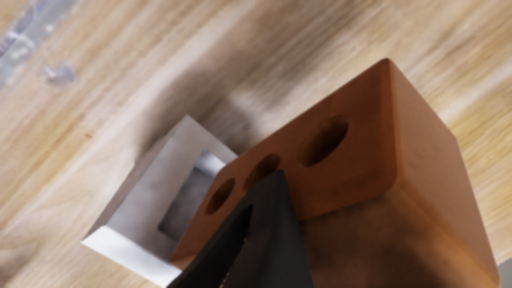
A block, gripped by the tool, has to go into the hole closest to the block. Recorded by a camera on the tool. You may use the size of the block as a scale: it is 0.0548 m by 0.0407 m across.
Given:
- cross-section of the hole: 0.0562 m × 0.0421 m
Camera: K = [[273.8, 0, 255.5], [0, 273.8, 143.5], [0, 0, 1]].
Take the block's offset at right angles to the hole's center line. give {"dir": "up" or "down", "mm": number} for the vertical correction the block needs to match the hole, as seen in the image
{"dir": "up", "mm": 16.4}
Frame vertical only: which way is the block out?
Toward the bottom
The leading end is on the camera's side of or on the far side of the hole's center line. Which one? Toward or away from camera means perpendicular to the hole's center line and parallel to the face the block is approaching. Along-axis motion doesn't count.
Camera's side
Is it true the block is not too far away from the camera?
Yes
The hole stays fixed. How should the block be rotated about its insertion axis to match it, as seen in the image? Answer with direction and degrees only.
counterclockwise 2 degrees
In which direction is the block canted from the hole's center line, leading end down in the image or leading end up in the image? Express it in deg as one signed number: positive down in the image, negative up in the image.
+1
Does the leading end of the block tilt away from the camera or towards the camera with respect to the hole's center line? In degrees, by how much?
1° away
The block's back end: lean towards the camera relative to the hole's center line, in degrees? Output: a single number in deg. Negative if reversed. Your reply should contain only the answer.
+1
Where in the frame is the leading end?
(227, 232)
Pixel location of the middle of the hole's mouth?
(212, 204)
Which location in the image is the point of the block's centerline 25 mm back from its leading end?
(258, 220)
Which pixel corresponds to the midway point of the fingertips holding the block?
(309, 212)
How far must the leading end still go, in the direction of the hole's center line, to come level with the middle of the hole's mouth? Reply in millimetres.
14.6 mm
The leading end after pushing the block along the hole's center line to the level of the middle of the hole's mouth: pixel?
(211, 237)
